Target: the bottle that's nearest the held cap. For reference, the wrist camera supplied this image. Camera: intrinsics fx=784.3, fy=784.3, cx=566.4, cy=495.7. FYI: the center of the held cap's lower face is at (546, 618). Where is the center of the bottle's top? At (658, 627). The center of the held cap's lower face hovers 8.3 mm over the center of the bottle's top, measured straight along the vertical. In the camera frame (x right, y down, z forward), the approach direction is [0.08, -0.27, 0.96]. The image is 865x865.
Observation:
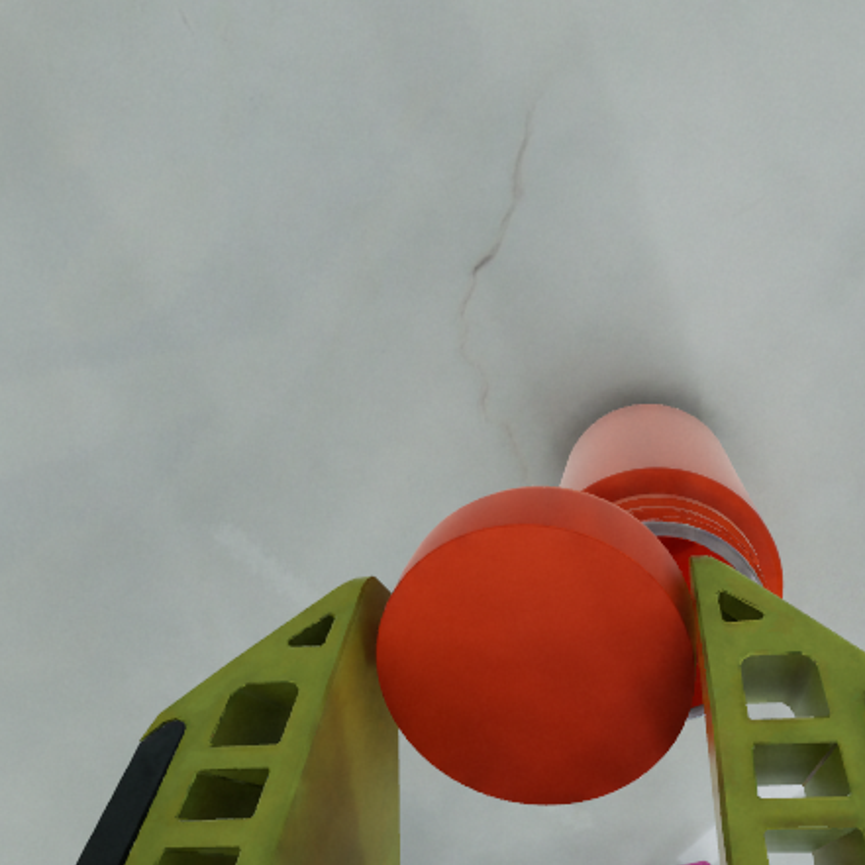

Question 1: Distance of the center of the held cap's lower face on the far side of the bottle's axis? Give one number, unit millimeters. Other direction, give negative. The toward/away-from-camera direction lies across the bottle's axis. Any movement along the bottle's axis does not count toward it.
-4
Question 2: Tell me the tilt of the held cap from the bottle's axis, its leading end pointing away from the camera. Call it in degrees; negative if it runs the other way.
-3
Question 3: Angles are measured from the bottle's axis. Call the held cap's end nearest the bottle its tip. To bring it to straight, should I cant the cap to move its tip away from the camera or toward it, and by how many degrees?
Tip away from the camera, 3°
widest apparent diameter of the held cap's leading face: 281 px
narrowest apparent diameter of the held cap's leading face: 248 px
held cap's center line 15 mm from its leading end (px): (535, 663)
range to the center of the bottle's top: 15.1 cm
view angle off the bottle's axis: 25 deg
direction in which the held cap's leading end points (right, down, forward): [0.10, -0.33, 0.94]
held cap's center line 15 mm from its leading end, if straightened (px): (537, 658)
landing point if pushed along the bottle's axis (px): (551, 600)
